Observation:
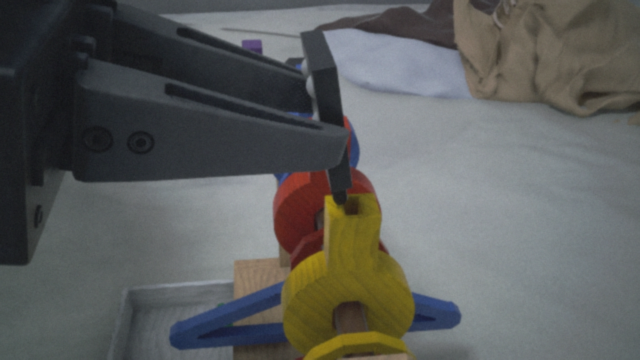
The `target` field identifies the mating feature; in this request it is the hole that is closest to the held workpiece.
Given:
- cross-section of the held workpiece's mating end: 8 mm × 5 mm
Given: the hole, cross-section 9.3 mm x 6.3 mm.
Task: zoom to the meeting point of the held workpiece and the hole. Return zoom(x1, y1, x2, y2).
zoom(290, 150, 390, 250)
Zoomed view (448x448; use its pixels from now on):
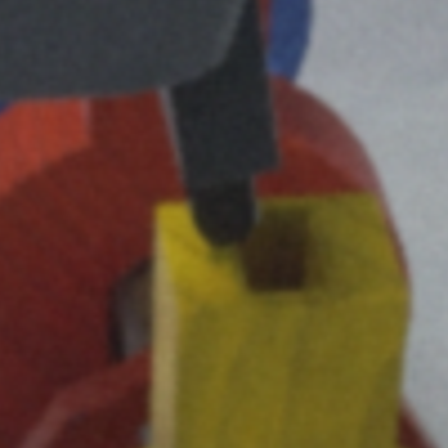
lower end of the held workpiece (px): (223, 224)
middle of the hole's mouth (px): (280, 248)
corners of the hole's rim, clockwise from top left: (226, 213), (313, 208), (336, 283), (245, 289)
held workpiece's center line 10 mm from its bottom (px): (208, 121)
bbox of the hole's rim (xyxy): [226, 208, 336, 289]
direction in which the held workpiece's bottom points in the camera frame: [0.14, 0.81, 0.58]
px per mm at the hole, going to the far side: 7.6
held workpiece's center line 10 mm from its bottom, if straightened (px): (227, 118)
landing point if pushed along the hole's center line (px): (223, 237)

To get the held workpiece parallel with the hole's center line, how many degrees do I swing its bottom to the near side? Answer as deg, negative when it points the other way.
2.3

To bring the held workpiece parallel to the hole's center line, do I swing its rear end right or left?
right

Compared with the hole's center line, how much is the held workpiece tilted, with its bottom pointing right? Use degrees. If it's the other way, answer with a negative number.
8.6

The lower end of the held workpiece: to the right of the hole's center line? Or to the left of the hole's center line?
left

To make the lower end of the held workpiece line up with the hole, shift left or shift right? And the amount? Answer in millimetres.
4.5 mm right

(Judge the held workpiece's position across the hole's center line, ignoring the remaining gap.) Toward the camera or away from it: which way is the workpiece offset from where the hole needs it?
Away

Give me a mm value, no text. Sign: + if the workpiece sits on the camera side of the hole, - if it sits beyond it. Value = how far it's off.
-1.1
